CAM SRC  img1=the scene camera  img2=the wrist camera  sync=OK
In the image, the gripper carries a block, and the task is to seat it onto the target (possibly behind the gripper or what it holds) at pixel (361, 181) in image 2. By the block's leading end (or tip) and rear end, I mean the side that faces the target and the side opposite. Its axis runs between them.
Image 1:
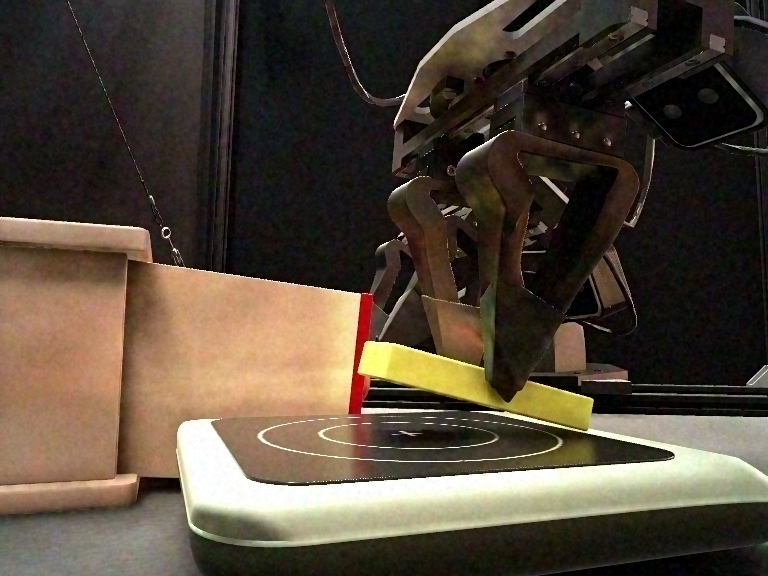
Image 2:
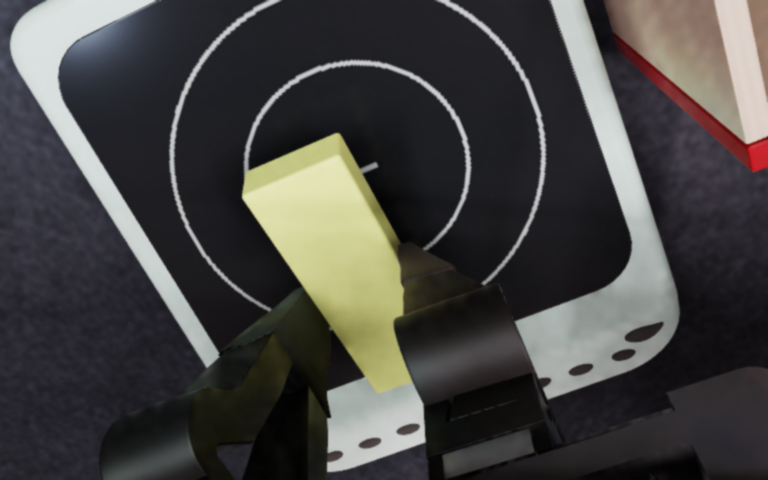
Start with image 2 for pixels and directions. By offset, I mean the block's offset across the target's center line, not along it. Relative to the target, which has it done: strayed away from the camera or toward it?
away
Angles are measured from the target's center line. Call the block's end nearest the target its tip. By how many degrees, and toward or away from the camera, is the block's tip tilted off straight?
12.7 degrees, toward the camera.
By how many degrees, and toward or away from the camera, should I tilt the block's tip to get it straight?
12.7 degrees, away from the camera.
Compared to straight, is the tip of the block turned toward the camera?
Yes
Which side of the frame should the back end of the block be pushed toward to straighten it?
Left
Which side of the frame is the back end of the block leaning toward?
Right
